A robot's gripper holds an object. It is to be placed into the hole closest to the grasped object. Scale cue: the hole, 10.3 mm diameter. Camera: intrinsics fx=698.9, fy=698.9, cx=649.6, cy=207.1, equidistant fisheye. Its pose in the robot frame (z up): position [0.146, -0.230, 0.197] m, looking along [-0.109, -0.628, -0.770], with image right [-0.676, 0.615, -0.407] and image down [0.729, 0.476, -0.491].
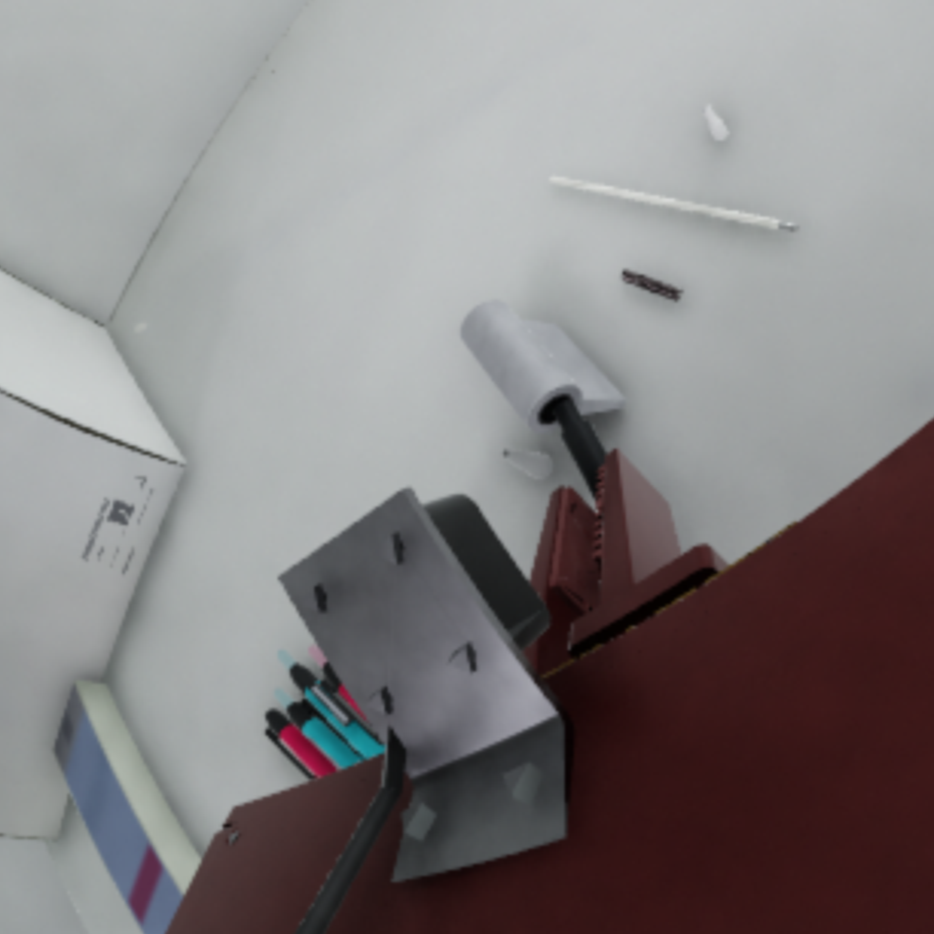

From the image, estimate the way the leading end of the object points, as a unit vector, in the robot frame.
[-0.17, -0.98, -0.05]

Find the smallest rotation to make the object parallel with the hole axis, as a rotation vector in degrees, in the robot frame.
[-3, 0, 10]

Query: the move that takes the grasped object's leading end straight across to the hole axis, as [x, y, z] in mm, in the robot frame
[2.1, 0.0, 0.8]

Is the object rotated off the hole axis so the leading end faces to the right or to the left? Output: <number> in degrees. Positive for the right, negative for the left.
+10

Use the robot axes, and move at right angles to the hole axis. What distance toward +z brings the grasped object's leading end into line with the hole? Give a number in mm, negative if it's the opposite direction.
+0.8

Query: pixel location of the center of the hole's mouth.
(555, 409)

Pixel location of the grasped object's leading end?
(564, 408)

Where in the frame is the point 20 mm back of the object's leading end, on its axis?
(593, 461)

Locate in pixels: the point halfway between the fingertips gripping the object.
(610, 501)

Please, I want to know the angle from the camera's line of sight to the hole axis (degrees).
57°

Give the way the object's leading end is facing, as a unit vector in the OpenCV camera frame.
[-0.47, -0.57, 0.67]

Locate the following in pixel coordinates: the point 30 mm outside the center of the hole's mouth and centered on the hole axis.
(616, 480)

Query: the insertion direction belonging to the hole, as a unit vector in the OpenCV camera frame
[-0.62, -0.48, 0.63]

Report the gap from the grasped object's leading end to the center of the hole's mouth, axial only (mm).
1.3 mm

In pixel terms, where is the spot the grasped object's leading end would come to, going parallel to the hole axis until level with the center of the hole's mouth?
(561, 405)

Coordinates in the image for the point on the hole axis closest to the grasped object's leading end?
(557, 412)

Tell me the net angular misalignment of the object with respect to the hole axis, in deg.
10°
